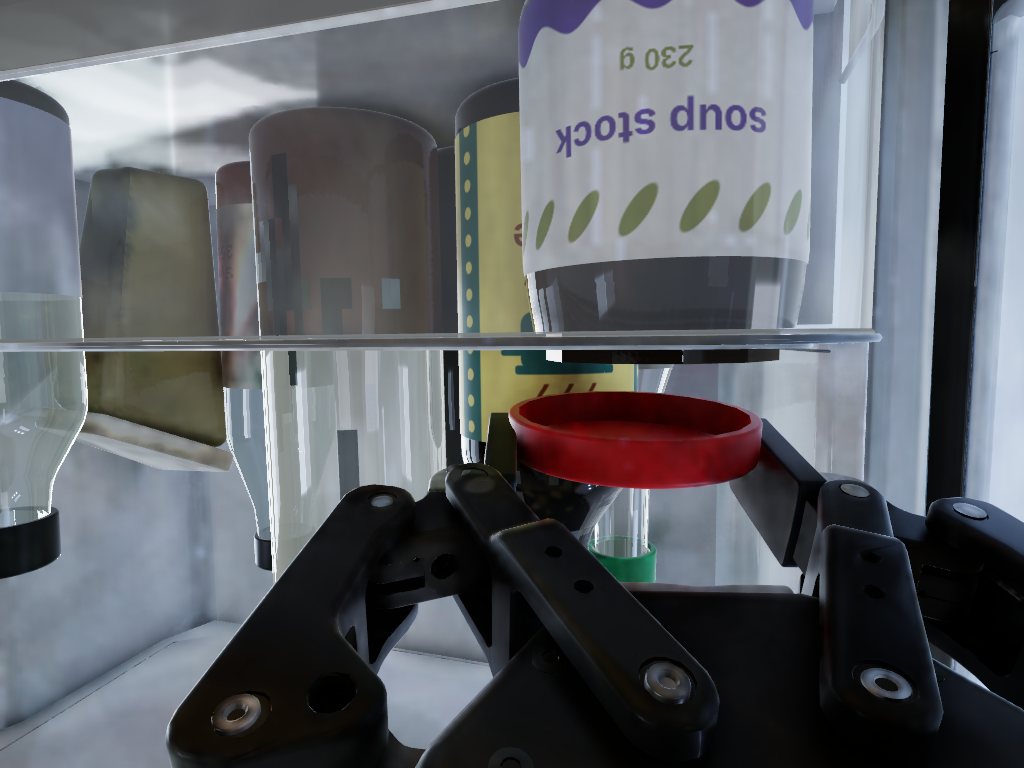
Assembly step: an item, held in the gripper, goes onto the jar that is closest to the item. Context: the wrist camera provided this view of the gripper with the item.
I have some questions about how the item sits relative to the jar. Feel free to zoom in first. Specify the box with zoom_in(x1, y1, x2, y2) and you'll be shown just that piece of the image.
zoom_in(450, 150, 920, 620)
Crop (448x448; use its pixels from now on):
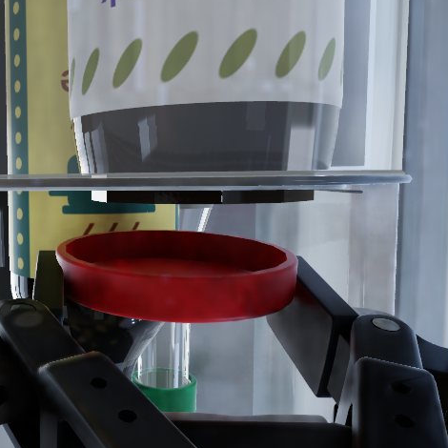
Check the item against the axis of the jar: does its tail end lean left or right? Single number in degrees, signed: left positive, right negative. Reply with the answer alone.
1
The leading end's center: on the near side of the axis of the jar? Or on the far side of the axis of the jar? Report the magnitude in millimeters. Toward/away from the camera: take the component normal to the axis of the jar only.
Hard to tell from this view: somewhere between 18.0 mm to the near side and 7.0 mm to the far side. A closer look or another angle would help.
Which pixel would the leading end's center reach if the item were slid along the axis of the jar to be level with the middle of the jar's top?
(173, 199)
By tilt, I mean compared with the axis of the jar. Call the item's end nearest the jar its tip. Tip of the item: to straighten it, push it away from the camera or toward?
Away
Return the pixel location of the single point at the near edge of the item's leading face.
(168, 277)
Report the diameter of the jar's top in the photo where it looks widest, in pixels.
219 px
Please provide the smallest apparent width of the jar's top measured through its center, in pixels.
9 px
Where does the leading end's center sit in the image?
(172, 248)
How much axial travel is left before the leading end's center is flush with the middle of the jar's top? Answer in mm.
13.5 mm
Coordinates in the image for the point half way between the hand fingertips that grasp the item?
(162, 276)
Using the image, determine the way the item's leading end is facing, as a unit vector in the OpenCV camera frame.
[0.00, -0.99, -0.16]
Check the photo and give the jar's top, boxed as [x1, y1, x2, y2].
[93, 196, 312, 205]
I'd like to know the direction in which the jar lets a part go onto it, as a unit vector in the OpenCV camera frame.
[0.00, -1.00, -0.08]
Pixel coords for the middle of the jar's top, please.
(198, 199)
